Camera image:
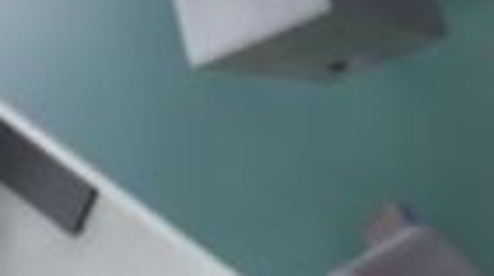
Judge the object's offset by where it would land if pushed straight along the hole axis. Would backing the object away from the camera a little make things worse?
Yes

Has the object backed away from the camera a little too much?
Yes

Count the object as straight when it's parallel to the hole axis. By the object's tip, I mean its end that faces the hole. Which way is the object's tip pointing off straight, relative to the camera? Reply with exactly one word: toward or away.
away

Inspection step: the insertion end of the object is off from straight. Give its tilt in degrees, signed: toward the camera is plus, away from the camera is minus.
-7°

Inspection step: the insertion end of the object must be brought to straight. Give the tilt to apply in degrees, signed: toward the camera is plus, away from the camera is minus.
7°

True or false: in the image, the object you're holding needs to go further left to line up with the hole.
False

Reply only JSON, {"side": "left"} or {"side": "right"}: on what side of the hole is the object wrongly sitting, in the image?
{"side": "left"}

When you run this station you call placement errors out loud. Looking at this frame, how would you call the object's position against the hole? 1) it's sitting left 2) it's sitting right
1

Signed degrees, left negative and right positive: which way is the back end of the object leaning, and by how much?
+18°

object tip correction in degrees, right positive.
18

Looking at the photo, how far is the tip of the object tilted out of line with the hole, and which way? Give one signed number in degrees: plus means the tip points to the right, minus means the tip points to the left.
-18°
